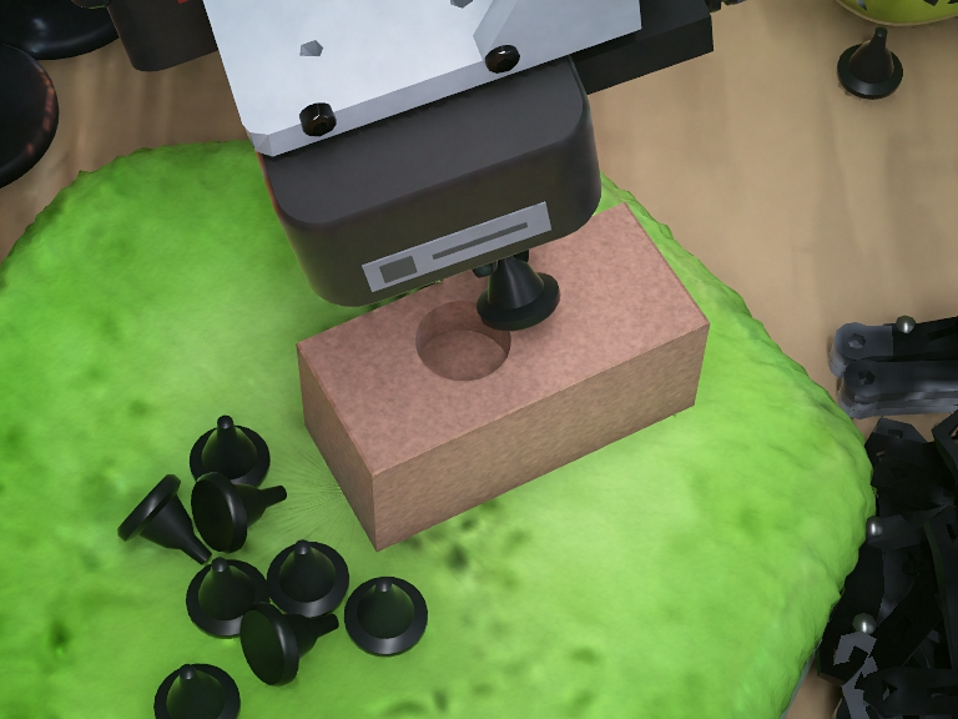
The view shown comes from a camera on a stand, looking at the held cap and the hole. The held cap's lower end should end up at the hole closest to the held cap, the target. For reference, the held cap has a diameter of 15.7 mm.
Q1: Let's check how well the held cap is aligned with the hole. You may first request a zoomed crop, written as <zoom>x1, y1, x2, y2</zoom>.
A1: <zoom>300, 80, 690, 470</zoom>
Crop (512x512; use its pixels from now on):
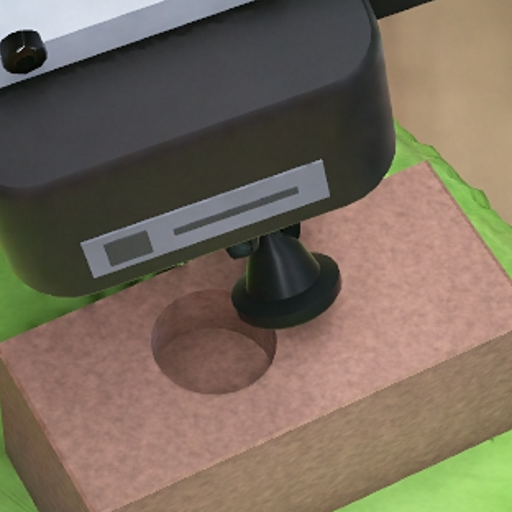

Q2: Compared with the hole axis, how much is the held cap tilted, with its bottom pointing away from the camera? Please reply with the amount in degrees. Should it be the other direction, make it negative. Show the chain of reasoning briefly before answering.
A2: Bottom at [290, 299]
10 mm back along its center line: [271, 242]
If it were straight, that would be at [292, 259]
The difference has a component of 21.4 px away from the camera
At about 5.93 px/mm, that's 21.4 / 5.93 = 3.6 mm
Its top leans asin(3.6 / 10) = 21° that way, so its bottom points toward the camera
=> -21

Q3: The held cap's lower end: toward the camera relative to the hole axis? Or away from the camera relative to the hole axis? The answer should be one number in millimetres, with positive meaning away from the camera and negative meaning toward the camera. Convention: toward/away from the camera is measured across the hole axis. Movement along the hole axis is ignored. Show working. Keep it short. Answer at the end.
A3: Bottom at [290, 299], hole at [213, 341]
Gap along the axis ≈ 6.7 mm
Pushed straight in, it lands at [288, 325]
Its miss has a component of 18.7 px away from the camera
Scale that way ≈ 5.87 px/mm
Offset = 18.7 / 5.87 = 3.2 mm
=> 3.2

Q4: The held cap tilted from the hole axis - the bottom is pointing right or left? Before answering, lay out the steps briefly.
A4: Bottom at [290, 299]
10 mm back along its center line: [271, 242]
If it were straight, that would be at [292, 259]
The difference has a component of 21.5 px left
At about 7.23 px/mm, that's 21.5 / 7.23 = 3.0 mm
Its top leans asin(3.0 / 10) = 17° that way, so its bottom points right
=> Right

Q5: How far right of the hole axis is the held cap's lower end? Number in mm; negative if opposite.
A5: 10.6

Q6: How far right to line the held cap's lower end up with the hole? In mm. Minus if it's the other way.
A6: -10.6

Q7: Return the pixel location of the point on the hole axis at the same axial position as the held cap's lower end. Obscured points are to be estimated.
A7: [214, 315]
